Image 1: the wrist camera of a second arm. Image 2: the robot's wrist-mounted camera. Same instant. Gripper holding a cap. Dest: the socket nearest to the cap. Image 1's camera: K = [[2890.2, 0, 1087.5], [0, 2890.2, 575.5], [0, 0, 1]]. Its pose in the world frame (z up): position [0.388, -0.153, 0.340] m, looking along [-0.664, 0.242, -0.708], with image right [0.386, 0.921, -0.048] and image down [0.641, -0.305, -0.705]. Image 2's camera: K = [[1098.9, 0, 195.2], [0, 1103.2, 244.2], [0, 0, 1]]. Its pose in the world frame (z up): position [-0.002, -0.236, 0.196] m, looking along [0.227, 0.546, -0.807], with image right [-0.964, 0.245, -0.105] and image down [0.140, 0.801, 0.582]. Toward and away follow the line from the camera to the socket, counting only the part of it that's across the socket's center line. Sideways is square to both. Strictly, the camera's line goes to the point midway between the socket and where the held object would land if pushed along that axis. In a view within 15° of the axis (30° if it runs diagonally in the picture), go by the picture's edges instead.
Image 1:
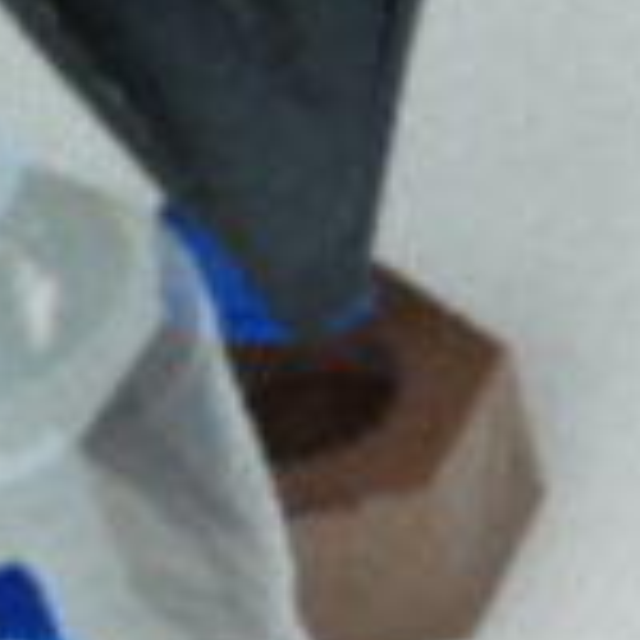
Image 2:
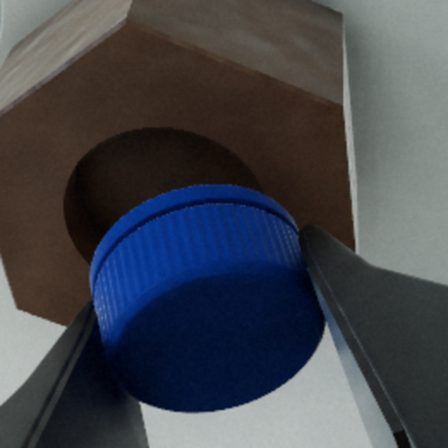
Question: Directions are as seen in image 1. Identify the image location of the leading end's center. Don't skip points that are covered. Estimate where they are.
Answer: (268, 302)
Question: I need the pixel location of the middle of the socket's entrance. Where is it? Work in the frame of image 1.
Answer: (294, 393)
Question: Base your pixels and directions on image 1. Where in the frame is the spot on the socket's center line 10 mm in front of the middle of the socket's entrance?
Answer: (277, 341)
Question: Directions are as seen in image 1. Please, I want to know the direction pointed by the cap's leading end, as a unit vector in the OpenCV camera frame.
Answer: [-0.06, 0.89, 0.45]
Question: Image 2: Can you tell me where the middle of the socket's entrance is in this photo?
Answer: (165, 218)
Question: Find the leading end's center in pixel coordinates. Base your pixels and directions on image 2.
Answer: (196, 265)
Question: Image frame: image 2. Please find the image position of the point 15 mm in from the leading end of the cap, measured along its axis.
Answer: (218, 345)
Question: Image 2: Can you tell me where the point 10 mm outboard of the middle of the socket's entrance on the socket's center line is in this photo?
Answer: (156, 257)
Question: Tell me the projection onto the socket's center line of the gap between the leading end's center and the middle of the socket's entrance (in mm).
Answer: 13 mm
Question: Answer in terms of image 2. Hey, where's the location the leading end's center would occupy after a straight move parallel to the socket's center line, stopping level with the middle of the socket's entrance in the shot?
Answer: (205, 214)
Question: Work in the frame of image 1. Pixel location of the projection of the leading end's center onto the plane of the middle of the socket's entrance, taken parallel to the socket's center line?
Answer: (289, 367)
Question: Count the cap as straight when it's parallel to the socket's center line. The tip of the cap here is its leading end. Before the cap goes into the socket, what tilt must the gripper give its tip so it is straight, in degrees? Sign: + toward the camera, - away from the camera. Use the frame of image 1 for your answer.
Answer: -15°
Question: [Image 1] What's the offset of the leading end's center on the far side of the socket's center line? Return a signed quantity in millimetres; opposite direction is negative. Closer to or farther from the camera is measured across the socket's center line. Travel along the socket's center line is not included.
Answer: +6
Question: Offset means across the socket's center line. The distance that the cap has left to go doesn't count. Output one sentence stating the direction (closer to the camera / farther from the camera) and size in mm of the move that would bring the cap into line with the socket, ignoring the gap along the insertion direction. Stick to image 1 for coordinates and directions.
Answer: Move it 6 mm closer to the camera.
